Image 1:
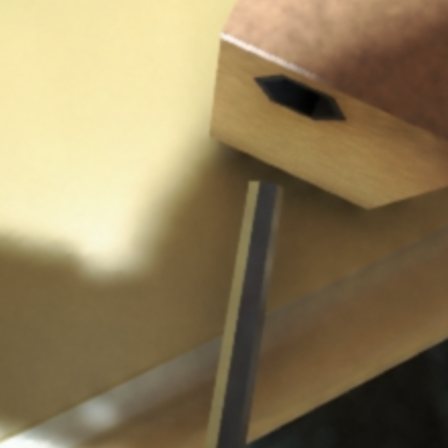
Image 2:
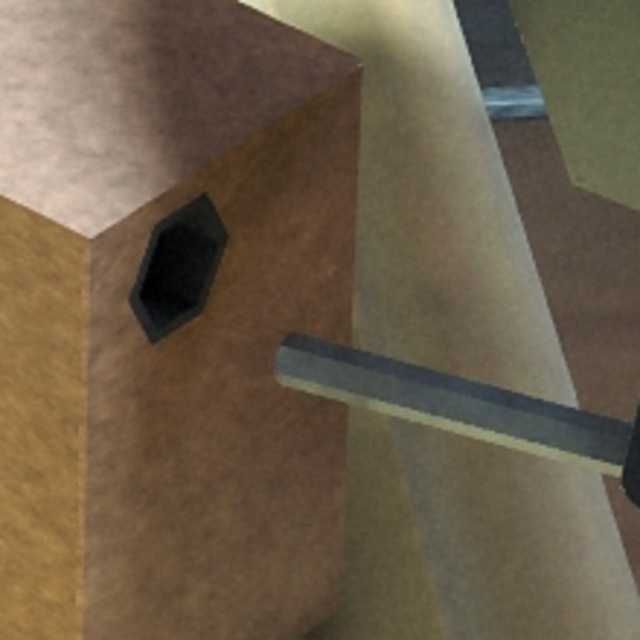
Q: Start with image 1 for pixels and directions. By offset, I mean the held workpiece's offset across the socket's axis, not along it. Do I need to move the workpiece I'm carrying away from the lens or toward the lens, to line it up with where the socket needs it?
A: I need to move it toward the lens.
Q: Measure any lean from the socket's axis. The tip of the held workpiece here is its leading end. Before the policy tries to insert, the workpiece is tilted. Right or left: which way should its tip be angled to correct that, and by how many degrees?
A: Right, 14.2 degrees
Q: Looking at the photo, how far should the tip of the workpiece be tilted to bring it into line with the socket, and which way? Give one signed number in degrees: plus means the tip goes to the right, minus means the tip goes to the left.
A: 14.2°
